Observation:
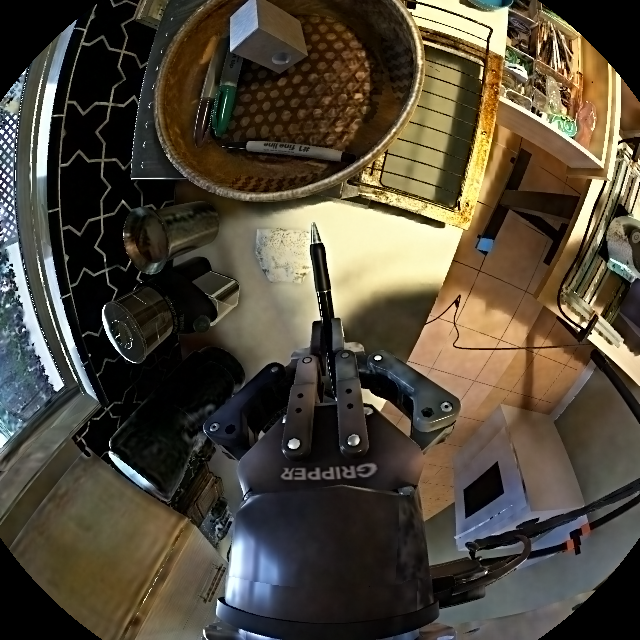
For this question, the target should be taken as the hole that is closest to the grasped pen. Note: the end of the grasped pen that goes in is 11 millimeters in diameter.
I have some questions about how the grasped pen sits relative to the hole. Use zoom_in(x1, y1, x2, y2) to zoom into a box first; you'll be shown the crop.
zoom_in(180, 20, 530, 370)
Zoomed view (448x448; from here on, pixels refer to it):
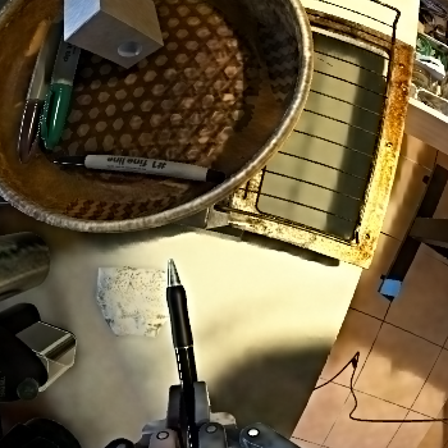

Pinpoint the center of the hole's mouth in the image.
x=129, y=49

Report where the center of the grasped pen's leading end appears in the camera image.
x=170, y=259

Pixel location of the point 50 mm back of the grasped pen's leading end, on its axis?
x=184, y=349

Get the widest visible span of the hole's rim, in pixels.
25 px

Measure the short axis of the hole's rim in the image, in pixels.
15 px

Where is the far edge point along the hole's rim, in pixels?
x=131, y=56

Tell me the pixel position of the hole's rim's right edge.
x=142, y=47

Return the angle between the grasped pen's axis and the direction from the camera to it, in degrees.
84°

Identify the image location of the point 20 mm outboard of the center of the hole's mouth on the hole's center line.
x=132, y=68

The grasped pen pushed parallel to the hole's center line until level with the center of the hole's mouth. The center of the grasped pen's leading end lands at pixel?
x=137, y=51

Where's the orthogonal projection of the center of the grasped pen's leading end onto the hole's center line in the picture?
x=161, y=259

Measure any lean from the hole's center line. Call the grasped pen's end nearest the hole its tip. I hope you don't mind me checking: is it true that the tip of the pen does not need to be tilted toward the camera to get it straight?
Yes

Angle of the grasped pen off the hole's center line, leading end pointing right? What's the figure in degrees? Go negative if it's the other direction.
0

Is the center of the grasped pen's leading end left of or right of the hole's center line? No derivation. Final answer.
right

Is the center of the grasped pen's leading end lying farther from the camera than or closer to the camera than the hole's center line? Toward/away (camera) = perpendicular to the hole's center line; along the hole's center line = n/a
farther

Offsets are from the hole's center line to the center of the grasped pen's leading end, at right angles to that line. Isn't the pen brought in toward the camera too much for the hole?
No

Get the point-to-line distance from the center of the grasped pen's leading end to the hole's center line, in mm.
5.7 mm
